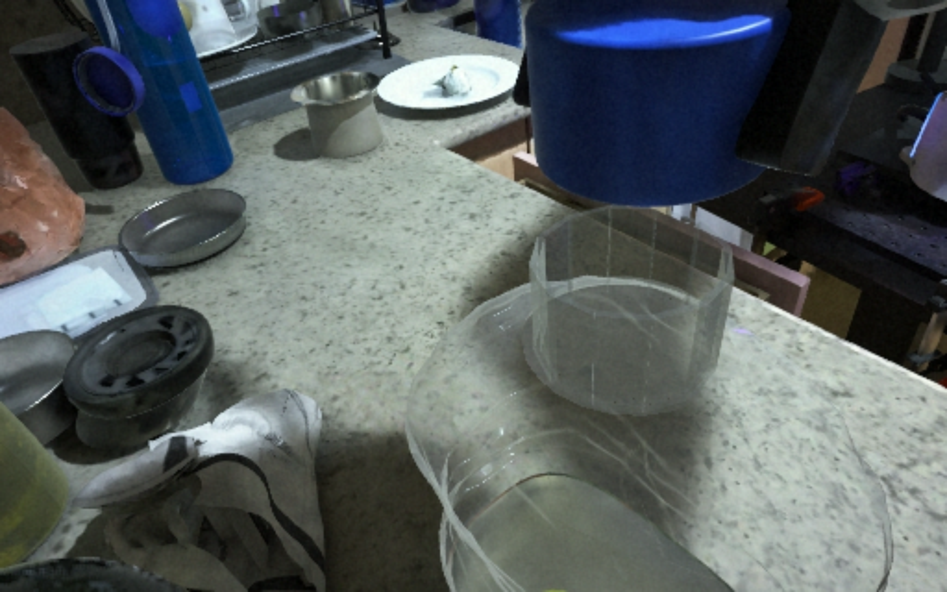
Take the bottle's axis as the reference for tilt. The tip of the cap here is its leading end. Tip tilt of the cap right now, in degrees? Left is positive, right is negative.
-1.7°

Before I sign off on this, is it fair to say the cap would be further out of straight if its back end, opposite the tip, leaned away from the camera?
No

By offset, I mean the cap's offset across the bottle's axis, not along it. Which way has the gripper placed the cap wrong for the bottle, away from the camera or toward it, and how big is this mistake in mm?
Away from the camera, 14 mm.

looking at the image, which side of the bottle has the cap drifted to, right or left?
right

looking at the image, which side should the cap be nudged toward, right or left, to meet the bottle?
left

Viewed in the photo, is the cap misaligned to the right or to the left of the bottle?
Right
